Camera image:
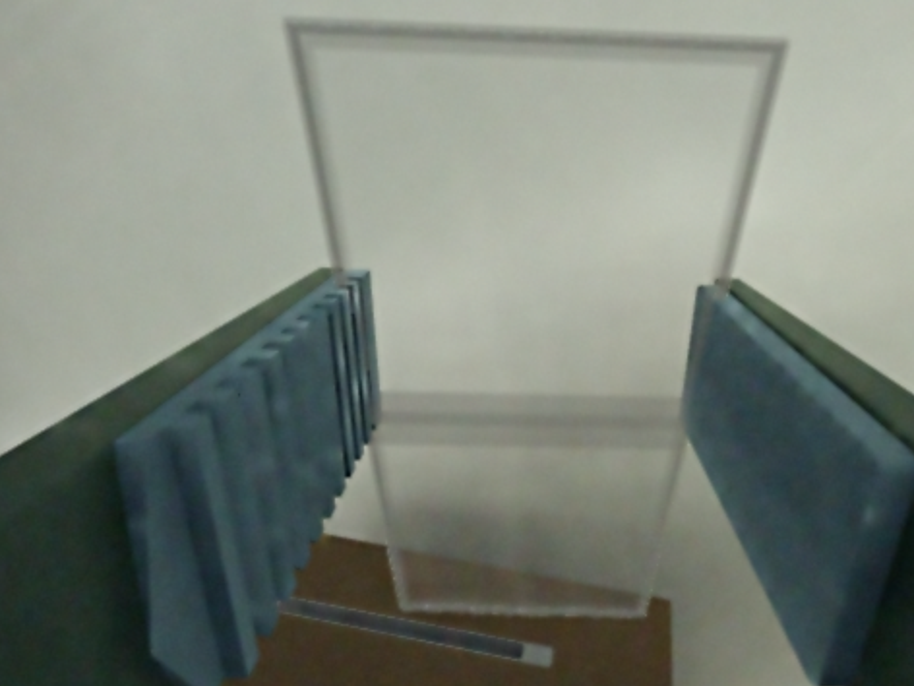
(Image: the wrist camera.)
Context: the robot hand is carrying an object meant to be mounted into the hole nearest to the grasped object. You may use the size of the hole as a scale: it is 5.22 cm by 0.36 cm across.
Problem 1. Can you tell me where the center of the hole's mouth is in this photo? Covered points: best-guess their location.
(398, 626)
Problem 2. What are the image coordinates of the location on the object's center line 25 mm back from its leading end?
(525, 537)
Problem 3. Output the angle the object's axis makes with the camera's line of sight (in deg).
29.4
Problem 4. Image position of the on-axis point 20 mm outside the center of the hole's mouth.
(389, 565)
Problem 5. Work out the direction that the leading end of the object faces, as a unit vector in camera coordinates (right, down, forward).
[-0.04, 0.83, 0.56]
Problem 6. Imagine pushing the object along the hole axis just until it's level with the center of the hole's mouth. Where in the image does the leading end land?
(522, 617)
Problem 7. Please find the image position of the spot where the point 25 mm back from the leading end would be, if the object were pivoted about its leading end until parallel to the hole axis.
(527, 532)
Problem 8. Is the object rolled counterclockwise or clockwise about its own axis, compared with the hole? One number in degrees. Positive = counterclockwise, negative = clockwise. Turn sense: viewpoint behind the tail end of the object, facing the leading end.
9.9
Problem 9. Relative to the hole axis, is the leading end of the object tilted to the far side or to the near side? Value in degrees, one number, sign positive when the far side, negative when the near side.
2.1
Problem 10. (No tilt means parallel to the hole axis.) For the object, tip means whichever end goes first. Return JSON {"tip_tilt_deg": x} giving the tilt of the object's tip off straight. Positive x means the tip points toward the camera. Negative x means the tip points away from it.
{"tip_tilt_deg": -2.1}
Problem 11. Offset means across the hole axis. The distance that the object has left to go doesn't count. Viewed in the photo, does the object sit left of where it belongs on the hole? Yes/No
No
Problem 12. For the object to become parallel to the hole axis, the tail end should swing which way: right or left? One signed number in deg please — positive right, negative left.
1.1
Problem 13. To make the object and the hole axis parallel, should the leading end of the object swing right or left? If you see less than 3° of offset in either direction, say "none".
none
